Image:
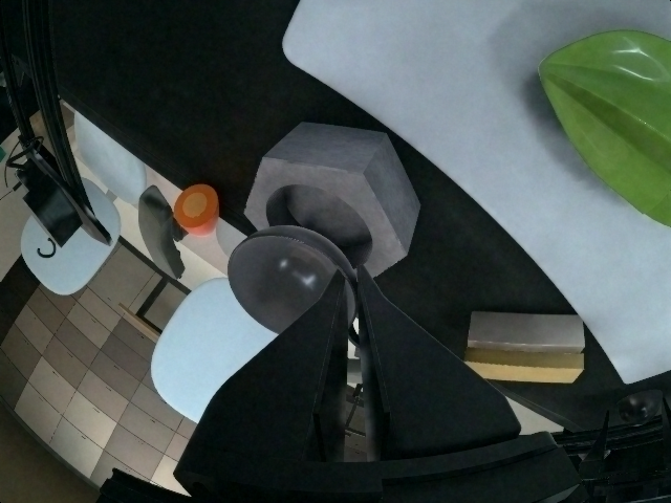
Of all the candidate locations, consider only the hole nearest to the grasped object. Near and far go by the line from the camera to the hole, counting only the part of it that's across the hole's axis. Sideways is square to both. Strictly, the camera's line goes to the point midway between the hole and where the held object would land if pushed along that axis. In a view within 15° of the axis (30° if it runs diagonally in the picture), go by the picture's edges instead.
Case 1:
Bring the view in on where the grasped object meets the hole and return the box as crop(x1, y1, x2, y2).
crop(230, 140, 470, 380)
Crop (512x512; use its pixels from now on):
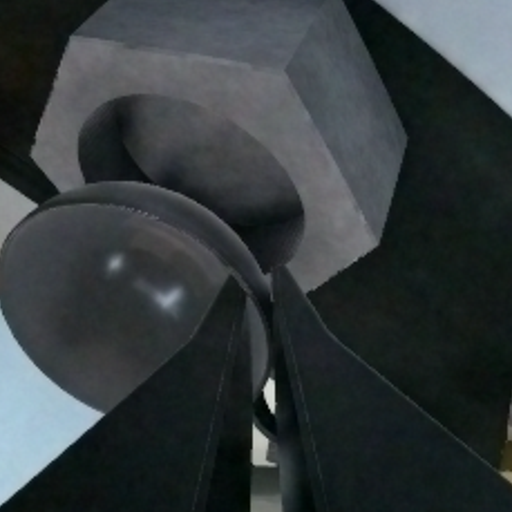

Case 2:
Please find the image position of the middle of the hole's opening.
(185, 196)

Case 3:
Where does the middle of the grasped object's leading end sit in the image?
(173, 247)

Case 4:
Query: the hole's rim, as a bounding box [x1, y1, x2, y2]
[77, 94, 304, 278]

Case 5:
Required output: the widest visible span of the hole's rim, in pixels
250

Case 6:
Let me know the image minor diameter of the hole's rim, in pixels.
152

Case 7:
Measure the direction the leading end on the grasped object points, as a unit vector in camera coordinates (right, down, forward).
[0.26, -0.54, 0.80]

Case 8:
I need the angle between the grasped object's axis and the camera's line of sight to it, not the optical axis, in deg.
40

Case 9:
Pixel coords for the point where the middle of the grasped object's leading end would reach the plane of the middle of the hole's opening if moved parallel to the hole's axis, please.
(182, 230)

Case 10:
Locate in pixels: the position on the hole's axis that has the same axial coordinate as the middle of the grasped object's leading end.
(174, 213)

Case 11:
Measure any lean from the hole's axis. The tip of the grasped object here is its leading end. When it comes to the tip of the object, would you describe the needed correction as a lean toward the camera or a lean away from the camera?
Toward

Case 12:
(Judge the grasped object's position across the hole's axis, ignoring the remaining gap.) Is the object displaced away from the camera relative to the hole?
Yes

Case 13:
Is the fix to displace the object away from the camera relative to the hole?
No
